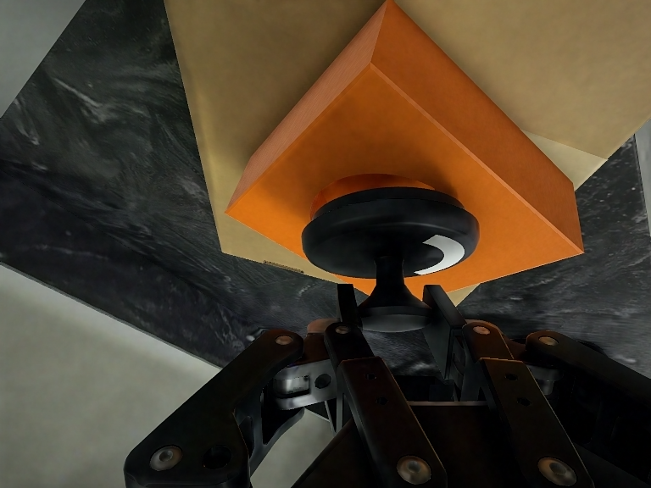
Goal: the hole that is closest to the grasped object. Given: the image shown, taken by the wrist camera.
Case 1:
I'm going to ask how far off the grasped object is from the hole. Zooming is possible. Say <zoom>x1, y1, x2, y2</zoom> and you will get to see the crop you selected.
<zoom>240, 80, 600, 440</zoom>
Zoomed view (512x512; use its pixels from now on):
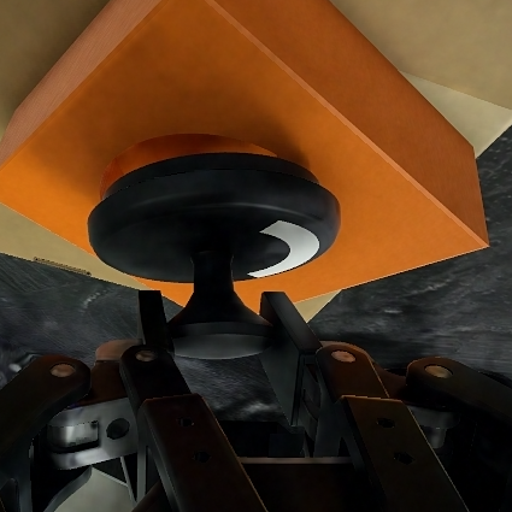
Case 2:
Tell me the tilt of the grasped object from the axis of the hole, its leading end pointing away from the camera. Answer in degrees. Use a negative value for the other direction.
-13
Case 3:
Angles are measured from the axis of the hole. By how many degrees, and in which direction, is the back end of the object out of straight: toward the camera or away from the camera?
13°, away from the camera
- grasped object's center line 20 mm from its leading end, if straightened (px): (199, 258)
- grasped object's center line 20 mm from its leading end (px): (212, 265)
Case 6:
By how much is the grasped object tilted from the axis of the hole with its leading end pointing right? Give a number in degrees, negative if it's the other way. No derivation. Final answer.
-12
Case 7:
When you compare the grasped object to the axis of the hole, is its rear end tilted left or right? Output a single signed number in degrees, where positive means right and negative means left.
12
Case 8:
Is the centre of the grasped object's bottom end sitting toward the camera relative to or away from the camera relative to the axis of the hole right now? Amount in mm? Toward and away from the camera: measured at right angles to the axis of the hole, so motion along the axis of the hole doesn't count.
toward, 18.1 mm
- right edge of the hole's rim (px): (316, 230)
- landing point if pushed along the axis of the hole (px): (213, 179)
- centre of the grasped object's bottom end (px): (208, 204)
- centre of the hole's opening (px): (204, 211)
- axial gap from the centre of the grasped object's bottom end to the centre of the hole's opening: 10.6 mm
